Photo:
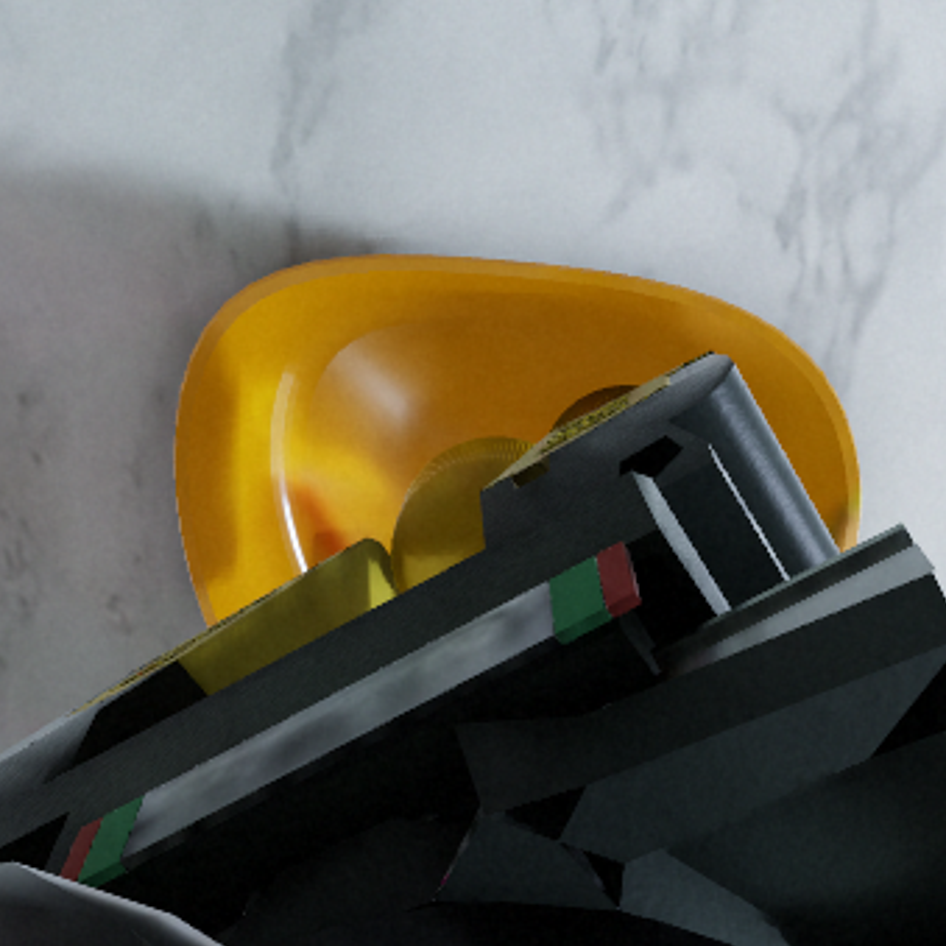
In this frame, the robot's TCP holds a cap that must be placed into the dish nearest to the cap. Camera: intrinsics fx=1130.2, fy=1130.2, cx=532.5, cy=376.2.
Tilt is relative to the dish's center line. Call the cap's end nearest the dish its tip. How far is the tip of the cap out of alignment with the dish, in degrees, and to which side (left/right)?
5 degrees, right
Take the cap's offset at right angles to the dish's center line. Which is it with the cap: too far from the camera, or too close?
Too close to the camera, 6.9 mm.
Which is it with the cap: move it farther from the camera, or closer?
Move it farther from the camera, 6.9 mm.
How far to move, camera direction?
6.9 mm away from the camera.
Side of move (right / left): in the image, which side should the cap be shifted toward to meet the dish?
Right
